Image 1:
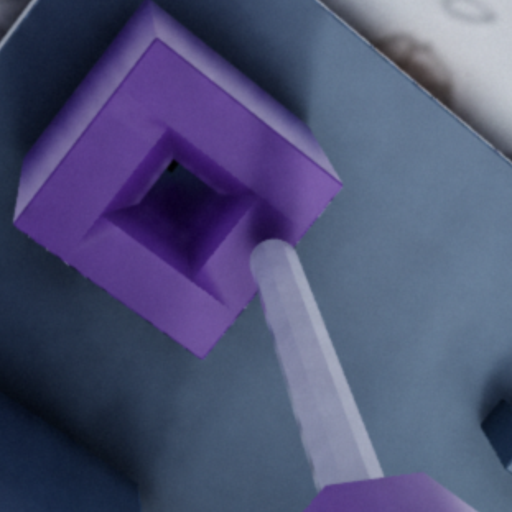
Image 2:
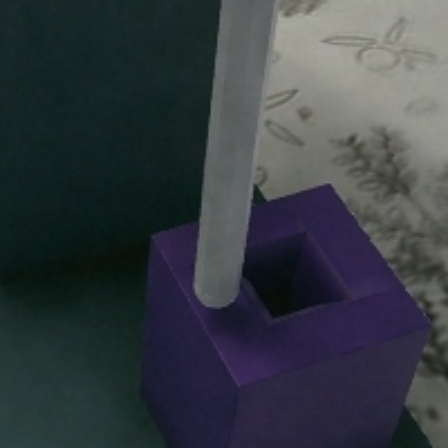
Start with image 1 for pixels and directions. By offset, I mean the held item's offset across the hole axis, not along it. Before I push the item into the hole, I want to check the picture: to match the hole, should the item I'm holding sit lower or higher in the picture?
higher
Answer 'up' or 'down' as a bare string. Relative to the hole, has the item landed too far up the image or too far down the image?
down
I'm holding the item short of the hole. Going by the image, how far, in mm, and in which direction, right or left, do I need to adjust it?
10 mm, left
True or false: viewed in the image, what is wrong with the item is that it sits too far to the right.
True
